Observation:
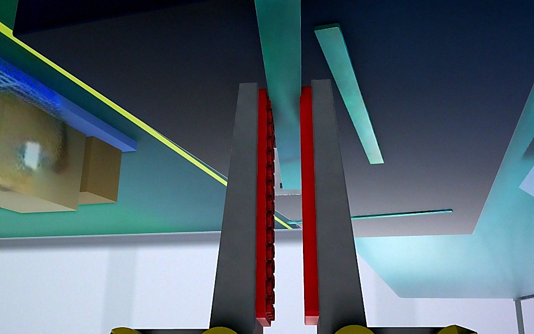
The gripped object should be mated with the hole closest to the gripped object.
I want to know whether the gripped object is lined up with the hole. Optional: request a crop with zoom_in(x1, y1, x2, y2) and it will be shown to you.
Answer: zoom_in(230, 150, 330, 250)
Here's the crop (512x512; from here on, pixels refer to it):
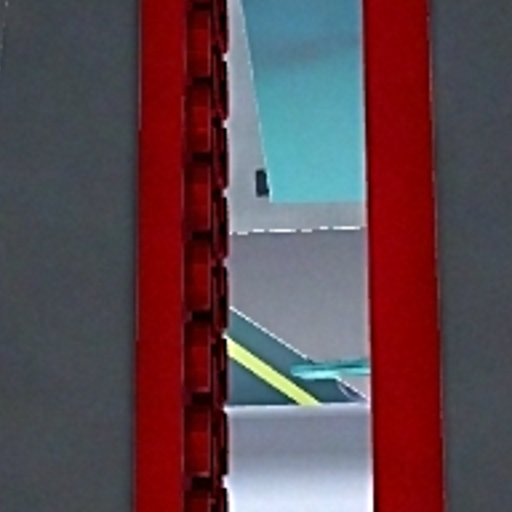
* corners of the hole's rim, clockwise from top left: (254, 169), (352, 164), (353, 193), (256, 197)
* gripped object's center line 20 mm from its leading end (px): (313, 128)
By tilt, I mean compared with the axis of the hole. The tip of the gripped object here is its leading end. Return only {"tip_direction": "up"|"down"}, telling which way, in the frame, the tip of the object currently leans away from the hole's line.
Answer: {"tip_direction": "down"}
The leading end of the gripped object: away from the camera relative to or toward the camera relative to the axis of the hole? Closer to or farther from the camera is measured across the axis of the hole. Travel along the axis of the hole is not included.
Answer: toward
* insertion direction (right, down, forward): [0.30, -0.05, 0.95]
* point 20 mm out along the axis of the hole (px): (241, 201)
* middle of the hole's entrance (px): (304, 181)
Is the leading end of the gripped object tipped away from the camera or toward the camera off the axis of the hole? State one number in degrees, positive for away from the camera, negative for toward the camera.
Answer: 19
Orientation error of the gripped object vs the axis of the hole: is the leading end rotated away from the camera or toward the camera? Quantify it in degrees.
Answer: 19° away
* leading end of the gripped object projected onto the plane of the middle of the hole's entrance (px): (354, 180)
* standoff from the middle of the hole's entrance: 12.7 mm
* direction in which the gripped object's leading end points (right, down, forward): [0.07, 0.28, 0.96]
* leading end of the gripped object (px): (318, 193)
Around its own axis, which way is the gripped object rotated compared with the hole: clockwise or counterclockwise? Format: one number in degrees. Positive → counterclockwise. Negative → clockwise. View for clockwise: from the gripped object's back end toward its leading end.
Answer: 0
